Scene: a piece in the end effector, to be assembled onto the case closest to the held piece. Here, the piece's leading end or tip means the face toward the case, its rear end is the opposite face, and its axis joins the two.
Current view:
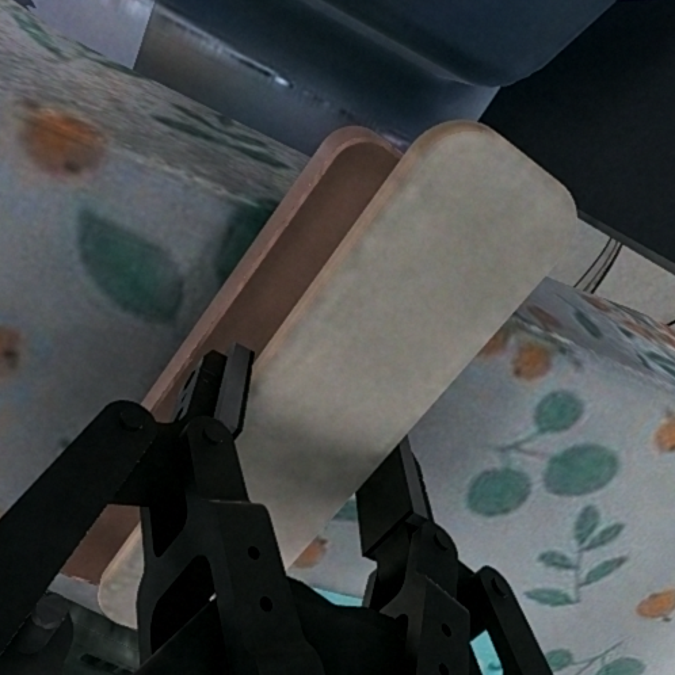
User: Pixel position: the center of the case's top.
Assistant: (233, 409)
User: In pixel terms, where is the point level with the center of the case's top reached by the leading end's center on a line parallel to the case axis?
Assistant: (303, 400)
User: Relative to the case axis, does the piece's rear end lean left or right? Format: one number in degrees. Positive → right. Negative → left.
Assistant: 0
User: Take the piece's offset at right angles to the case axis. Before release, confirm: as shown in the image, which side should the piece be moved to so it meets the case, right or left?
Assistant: Left
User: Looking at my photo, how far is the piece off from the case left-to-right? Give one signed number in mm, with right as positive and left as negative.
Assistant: +23 mm
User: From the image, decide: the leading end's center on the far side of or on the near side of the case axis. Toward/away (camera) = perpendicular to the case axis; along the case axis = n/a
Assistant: Near side
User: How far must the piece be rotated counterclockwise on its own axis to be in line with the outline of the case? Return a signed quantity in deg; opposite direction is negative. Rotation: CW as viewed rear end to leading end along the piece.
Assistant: -1
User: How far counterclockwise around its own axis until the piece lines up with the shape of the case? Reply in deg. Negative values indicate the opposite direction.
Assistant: -1
